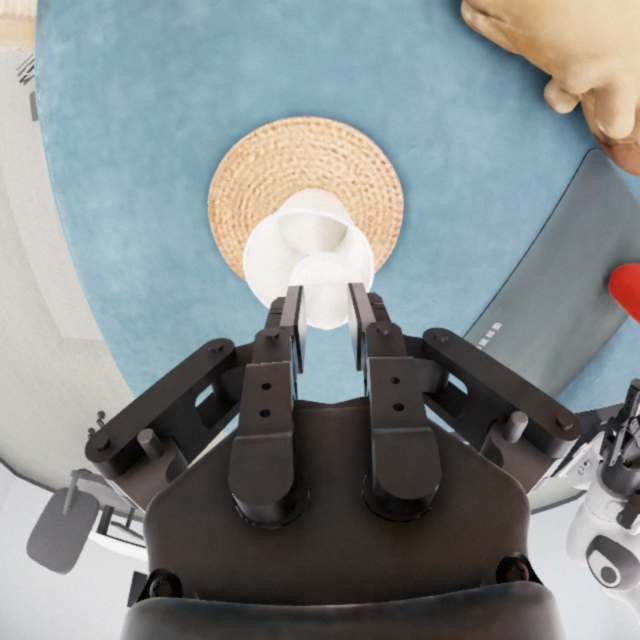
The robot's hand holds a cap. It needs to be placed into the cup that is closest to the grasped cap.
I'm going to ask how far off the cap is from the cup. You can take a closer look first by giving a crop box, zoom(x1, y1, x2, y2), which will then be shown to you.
zoom(210, 140, 450, 380)
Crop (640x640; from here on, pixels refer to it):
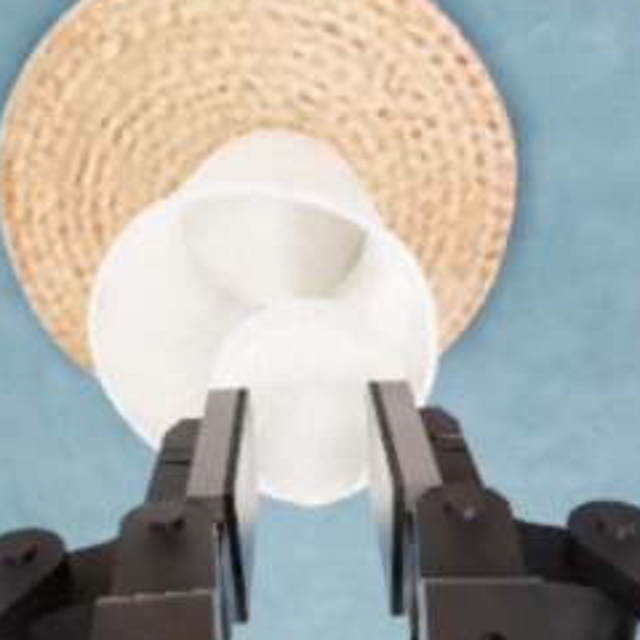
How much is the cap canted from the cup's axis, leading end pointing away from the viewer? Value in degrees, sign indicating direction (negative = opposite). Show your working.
If it were straight, the cap would be seen about 31° from end-on
It's seen about 24° from end-on
Its back end leans 31 - 24 = 7° toward the viewer, so its leading end points away from the viewer
Final answer: +7
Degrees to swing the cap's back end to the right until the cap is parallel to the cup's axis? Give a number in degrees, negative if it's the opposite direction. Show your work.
Leading end at (308, 390)
30 mm back along its center line: (312, 464)
If it were straight, that would be at (310, 480)
The difference has a component of 1.0 px to the right
At about 5.93 px/mm, that's 1.0 / 5.93 = 0.2 mm
Its back end leans asin(0.2 / 30) = 0° that way
Final answer: 0
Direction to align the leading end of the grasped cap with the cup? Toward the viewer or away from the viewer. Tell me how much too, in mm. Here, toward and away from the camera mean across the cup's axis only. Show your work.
Leading end at (308, 390), cup at (260, 352)
Gap along the axis ≈ 8.5 mm
Pushed straight in, it lands at (307, 369)
Its miss has a component of 15.5 px away from the viewer
Scale that way ≈ 4.24 px/mm
Offset = 15.5 / 4.24 = 3.7 mm
Final answer: toward, 3.7 mm
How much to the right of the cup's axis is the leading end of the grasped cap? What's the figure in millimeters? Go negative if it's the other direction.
+9.8
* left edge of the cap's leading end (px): (210, 388)
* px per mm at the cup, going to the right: 4.9
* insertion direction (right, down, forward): [0.00, -0.60, 0.80]
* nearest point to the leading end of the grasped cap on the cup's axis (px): (259, 372)
